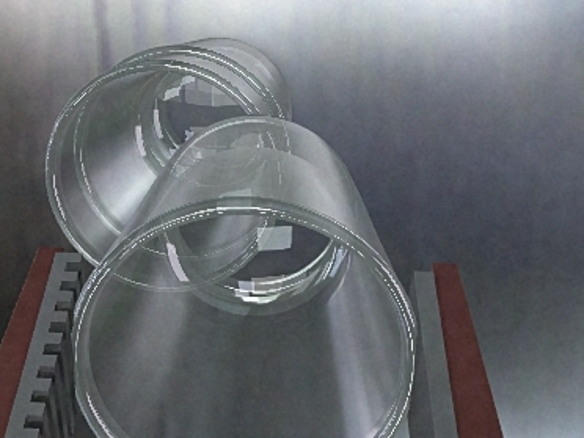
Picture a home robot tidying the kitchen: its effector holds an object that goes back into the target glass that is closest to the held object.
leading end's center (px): (256, 206)
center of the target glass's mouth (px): (161, 180)
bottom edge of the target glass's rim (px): (164, 285)
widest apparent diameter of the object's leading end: 197 px
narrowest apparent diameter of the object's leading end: 181 px
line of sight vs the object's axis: 23.2°
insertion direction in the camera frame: [0.11, -0.24, 0.97]
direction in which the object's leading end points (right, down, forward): [0.01, -0.34, 0.94]
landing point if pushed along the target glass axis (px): (263, 191)
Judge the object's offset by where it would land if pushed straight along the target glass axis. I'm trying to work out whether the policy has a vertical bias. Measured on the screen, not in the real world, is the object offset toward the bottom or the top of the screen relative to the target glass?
Bottom
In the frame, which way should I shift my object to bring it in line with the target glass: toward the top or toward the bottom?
top
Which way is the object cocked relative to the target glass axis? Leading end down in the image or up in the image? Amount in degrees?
5.8° up
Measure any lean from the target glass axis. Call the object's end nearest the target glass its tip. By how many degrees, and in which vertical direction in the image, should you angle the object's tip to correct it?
5.8° down
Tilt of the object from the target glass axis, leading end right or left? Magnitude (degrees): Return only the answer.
5.5° left
